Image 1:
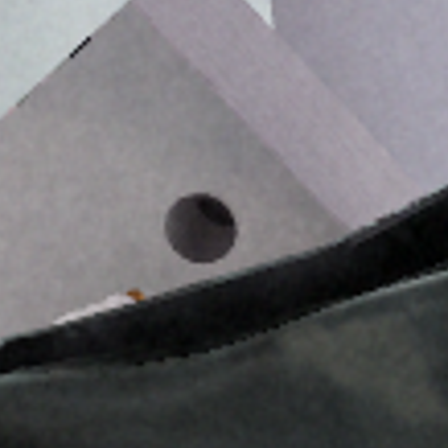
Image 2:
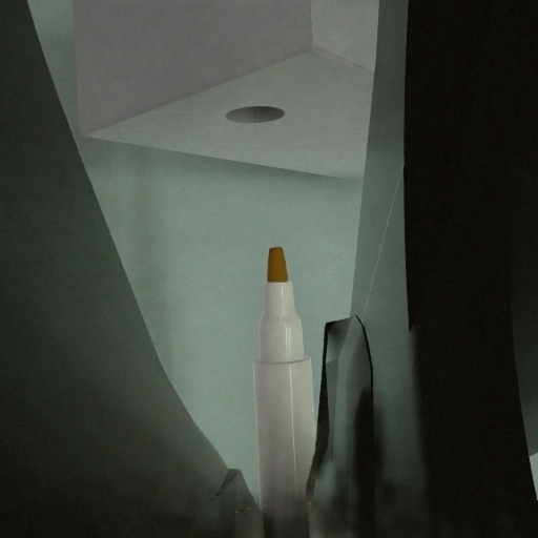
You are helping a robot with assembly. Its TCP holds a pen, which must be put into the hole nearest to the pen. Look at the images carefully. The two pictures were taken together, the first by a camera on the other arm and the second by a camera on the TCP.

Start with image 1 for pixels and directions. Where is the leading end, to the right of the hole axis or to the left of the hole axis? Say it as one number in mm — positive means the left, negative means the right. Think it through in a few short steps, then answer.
Leading end at [136, 296], hole at [200, 228]
Gap along the axis ≈ 19.8 mm
Pushed straight in, it lands at [180, 244]
Its miss has a component of 21.0 px to the left
Scale that way ≈ 8.05 px/mm
Offset = 21.0 / 8.05 = 2.6 mm
Answer: 2.6

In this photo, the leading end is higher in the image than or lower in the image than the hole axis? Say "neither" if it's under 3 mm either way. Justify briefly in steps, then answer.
Leading end at [136, 296], hole at [200, 228]
Gap along the axis ≈ 19.8 mm
Pushed straight in, it lands at [180, 244]
Its miss has a component of 16.0 px toward the bottom of the picture
Scale that way ≈ 7.79 px/mm
Offset = 16.0 / 7.79 = 2.1 mm
Answer: neither
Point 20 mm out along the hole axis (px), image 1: [157, 281]
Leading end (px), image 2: [275, 247]
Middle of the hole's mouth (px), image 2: [255, 115]
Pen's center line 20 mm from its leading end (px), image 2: [282, 376]
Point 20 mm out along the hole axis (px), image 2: [262, 248]
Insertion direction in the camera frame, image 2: [-0.05, -1.00, 0.01]
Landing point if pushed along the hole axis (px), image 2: [268, 119]

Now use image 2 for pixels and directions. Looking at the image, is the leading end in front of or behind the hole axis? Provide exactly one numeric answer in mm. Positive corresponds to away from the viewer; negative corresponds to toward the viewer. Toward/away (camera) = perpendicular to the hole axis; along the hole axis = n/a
2.6

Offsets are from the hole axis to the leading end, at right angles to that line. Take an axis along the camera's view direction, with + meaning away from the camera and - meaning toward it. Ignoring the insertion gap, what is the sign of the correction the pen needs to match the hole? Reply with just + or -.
-

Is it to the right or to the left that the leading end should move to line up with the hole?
Left

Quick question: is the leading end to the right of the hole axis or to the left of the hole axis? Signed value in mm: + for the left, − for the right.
-2.0
